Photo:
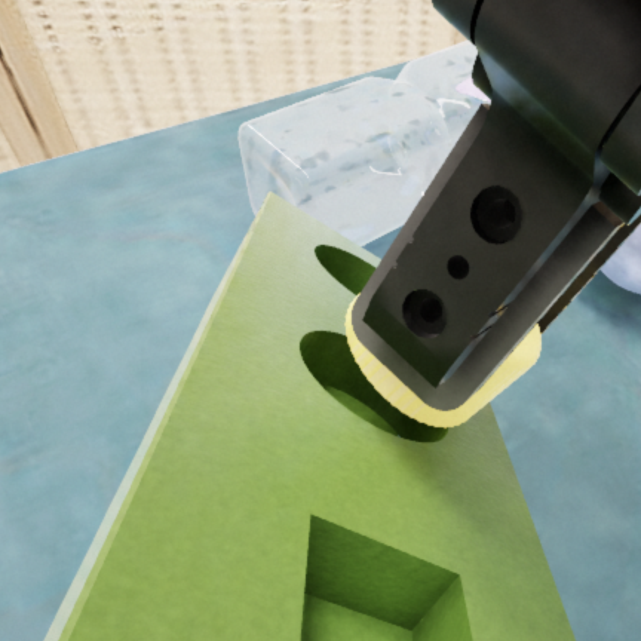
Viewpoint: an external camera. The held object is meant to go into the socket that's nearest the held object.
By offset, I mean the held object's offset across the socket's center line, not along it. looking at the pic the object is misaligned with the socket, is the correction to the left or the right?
to the left
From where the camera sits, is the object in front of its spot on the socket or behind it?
behind
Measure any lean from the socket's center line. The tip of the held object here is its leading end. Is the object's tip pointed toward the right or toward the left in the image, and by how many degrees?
Toward the left, 10°
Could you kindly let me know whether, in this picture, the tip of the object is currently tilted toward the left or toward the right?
The tip is tilted toward the left.
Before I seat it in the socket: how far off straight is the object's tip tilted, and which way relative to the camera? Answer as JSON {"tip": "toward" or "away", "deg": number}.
{"tip": "away", "deg": 14}
